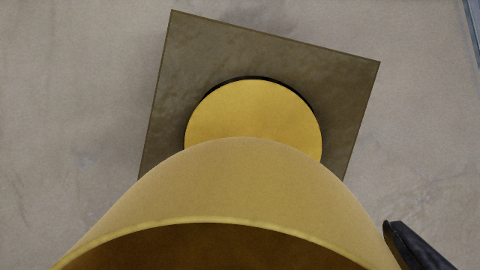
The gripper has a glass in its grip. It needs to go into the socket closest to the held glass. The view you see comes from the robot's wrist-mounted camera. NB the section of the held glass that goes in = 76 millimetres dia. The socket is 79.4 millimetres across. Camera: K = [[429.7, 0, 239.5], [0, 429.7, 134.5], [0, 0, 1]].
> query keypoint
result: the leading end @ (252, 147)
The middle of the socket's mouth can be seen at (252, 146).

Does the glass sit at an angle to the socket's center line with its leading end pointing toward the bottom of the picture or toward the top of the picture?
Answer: up

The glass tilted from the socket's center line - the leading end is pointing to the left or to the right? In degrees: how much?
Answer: left, 1°
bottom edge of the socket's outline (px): (251, 211)
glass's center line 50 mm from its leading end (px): (250, 180)
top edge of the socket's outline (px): (252, 75)
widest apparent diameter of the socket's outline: 140 px
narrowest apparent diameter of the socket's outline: 135 px
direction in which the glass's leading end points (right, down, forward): [0.05, -0.27, 0.96]

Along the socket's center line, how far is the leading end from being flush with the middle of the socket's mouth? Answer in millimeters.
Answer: Hard to tell from nearly end-on: about 0 to 22 mm. A look from the side would help.
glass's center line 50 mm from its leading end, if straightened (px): (247, 174)
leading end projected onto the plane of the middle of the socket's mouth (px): (252, 145)
